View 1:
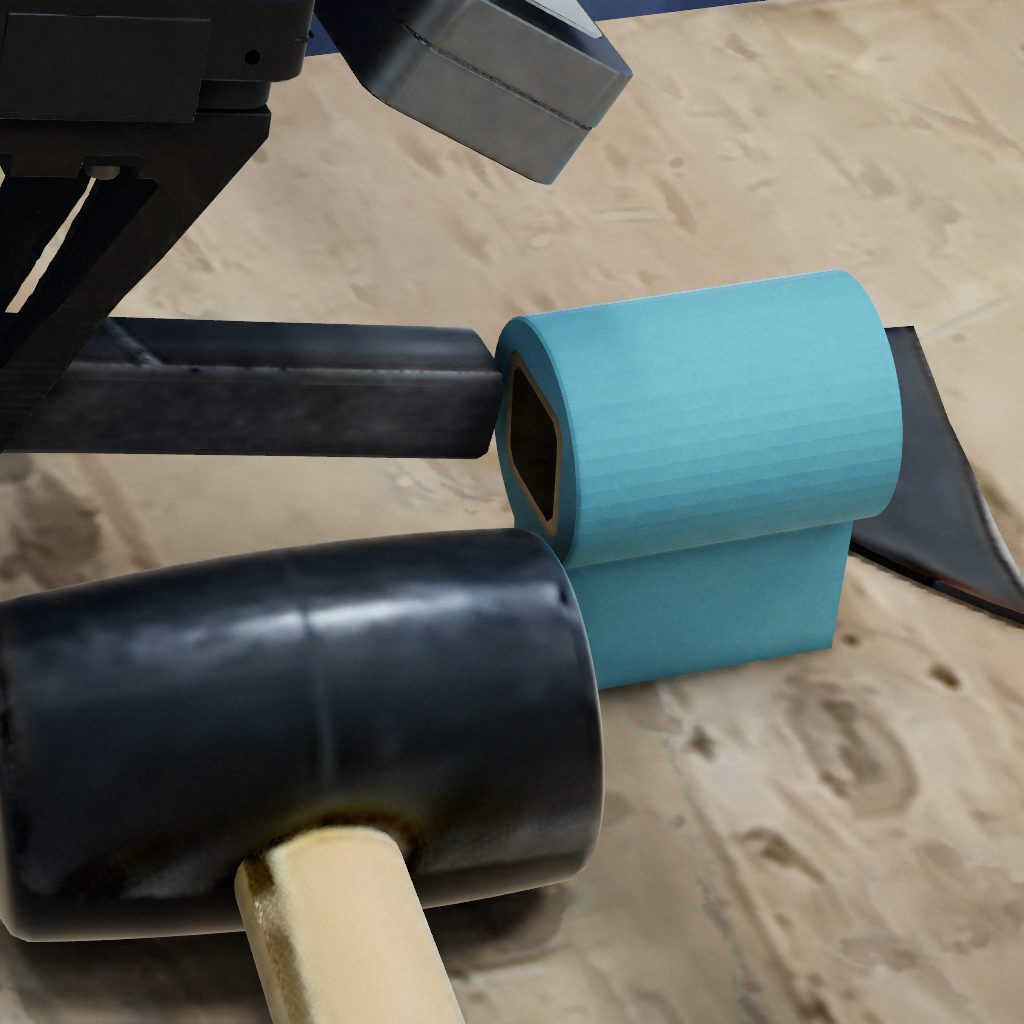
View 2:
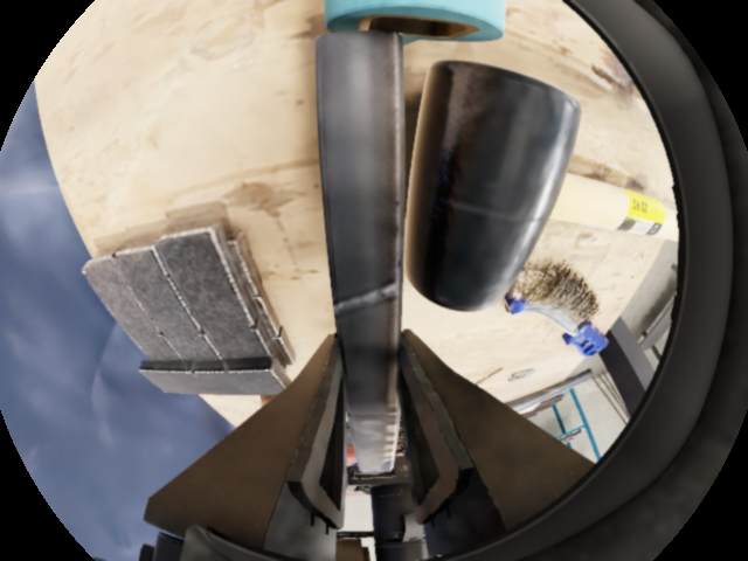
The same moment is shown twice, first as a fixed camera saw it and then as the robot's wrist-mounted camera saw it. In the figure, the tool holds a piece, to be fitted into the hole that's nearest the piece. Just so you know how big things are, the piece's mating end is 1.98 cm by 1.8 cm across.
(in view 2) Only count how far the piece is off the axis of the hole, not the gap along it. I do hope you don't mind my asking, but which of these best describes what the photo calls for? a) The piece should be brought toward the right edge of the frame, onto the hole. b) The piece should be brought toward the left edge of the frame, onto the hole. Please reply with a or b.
a

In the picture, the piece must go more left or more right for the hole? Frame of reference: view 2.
More right

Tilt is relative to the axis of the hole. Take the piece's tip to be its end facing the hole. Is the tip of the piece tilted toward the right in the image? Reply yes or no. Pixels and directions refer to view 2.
no

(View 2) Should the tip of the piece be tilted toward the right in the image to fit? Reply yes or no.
yes

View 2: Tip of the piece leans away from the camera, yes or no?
Yes

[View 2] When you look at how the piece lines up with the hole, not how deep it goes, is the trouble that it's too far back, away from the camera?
No

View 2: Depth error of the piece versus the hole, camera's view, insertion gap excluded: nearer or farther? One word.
nearer

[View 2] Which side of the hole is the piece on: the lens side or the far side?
the lens side
